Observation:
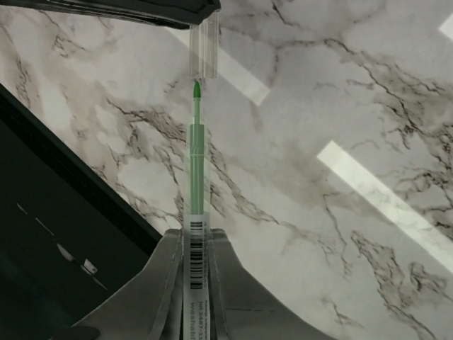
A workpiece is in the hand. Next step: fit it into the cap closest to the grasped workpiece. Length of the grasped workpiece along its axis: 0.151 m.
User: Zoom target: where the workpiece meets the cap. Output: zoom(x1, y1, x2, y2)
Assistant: zoom(140, 60, 240, 160)
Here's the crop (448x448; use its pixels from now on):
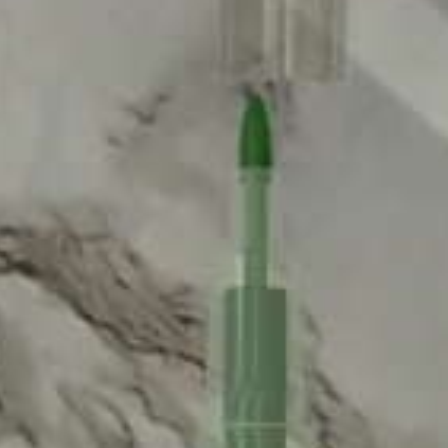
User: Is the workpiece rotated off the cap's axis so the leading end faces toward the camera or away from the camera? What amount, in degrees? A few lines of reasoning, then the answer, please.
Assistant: If it were straight, the workpiece would be seen about 90° from end-on
It's seen about 79° from end-on
Its tail end leans 90 - 79 = 11° toward the camera, so its leading end points away from the camera
So: Away, 11 deg
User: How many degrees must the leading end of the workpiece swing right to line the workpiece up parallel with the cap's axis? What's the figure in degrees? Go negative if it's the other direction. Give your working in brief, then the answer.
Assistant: Leading end at (255, 93)
20 mm back along its center line: (255, 339)
If it were straight, that would be at (252, 337)
The difference has a component of 3.2 px right
At about 12.12 px/mm, that's 3.2 / 12.12 = 0.3 mm
Its tail end leans asin(0.3 / 20) = 1° that way, so its leading end points left
So: 1
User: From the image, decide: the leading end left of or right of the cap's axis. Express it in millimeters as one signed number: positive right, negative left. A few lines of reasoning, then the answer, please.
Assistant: Leading end at (255, 93), cap at (281, 80)
Gap along the axis ≈ 1.0 mm
Pushed straight in, it lands at (255, 80)
Its miss has a component of 26.0 px left
Scale that way ≈ 12.48 px/mm
Offset = 26.0 / 12.48 = 2.1 mm
So: -2.1
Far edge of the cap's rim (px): (281, 81)
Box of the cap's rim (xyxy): [228, 78, 335, 82]
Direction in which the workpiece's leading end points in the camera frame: [0.00, -1.00, -0.03]
